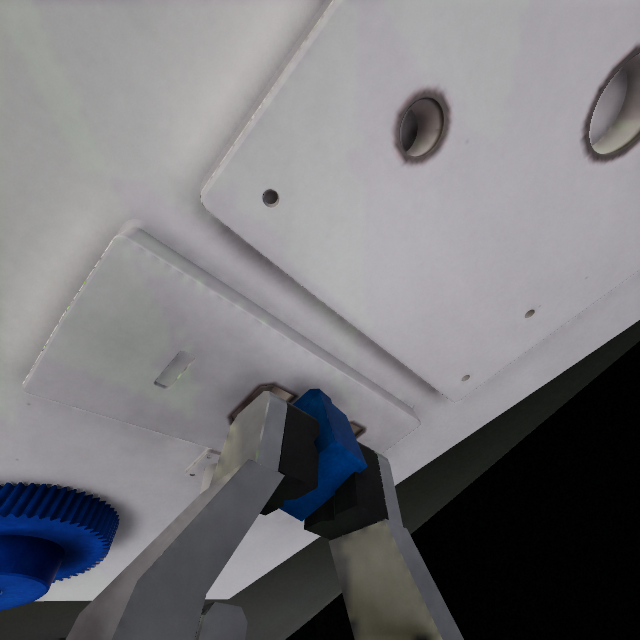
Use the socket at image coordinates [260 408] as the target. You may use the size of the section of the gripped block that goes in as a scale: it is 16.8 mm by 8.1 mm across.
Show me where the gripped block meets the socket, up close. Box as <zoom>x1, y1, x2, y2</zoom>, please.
<zoom>140, 330, 360, 550</zoom>
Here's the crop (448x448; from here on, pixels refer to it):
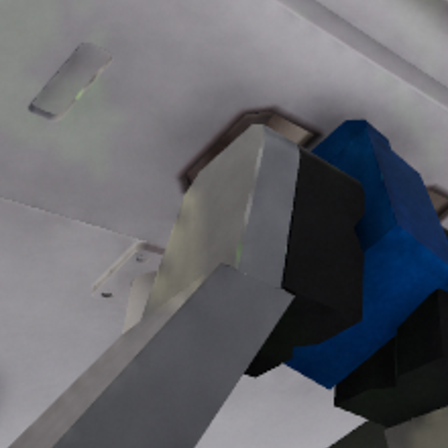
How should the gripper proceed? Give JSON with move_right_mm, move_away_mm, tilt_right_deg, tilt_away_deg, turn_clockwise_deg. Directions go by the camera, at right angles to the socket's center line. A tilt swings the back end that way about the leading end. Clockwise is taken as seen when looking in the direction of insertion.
{"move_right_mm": -13.3, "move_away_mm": 1.0, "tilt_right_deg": 1, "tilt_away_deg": 13, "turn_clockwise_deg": -7}
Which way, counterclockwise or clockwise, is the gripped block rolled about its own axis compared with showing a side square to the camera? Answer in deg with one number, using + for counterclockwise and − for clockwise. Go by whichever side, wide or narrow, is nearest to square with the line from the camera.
34
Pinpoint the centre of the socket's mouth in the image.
(245, 159)
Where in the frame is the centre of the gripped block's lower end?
(332, 160)
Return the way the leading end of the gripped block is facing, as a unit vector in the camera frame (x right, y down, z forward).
[-0.19, -0.33, 0.93]
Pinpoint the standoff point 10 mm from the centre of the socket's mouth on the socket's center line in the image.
(246, 216)
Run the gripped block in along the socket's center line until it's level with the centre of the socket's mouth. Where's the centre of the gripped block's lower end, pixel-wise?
(329, 142)
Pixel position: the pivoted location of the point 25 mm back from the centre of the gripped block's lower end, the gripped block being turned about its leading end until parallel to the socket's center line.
(364, 333)
